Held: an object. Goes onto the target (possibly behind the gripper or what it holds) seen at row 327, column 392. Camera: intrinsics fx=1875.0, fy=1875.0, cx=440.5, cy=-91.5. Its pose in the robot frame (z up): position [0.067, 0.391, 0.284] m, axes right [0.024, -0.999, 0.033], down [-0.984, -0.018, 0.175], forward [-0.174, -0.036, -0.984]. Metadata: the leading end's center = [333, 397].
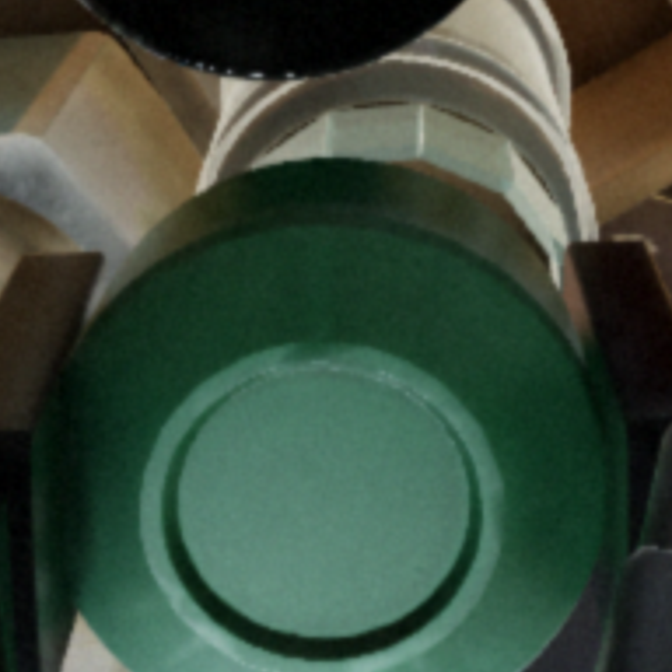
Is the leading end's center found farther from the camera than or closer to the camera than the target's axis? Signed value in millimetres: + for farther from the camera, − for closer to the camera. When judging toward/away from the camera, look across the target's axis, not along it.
-2.8

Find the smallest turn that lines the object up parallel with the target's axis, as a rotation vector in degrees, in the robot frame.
[1, 0, 0]

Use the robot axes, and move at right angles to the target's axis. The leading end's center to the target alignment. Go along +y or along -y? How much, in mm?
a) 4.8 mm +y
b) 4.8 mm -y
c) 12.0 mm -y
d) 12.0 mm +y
b

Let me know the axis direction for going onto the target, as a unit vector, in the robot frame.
[0.00, 0.00, -1.00]

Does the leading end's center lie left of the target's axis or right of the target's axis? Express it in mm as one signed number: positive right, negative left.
-4.8

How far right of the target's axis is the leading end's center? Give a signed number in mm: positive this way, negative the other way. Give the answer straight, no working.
-4.8
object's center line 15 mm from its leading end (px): [325, 488]
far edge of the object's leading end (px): [330, 628]
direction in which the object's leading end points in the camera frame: [-0.02, -0.18, 0.98]
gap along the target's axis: 20.9 mm
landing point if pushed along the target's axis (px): [339, 297]
